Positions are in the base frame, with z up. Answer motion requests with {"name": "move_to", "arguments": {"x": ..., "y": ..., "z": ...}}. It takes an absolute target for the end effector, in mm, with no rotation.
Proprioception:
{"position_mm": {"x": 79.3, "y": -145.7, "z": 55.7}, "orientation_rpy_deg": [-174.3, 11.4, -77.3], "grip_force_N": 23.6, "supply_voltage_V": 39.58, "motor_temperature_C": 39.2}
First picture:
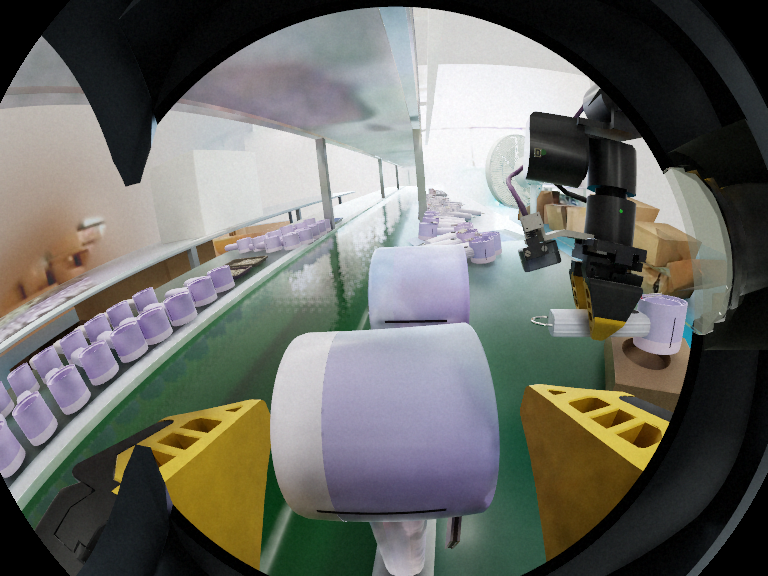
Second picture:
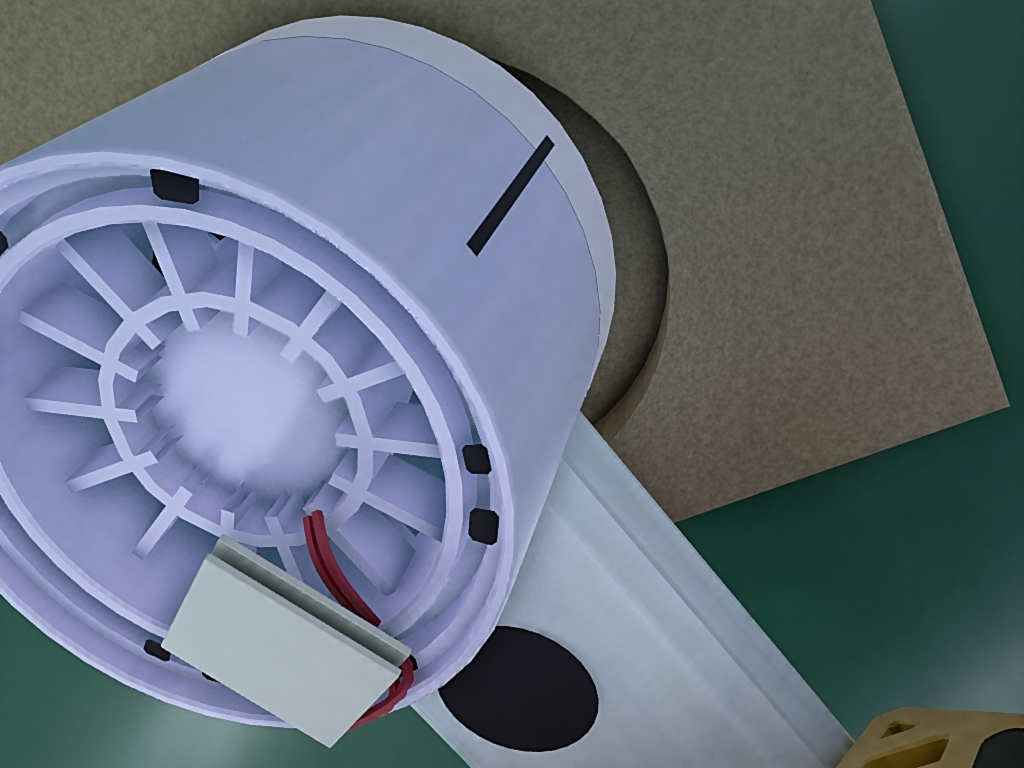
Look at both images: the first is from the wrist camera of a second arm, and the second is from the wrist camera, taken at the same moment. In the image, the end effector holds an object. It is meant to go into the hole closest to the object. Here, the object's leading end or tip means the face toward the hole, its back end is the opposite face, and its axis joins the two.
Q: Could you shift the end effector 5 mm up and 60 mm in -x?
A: {"name": "move_to", "arguments": {"x": 19.3, "y": -145.7, "z": 60.7}}
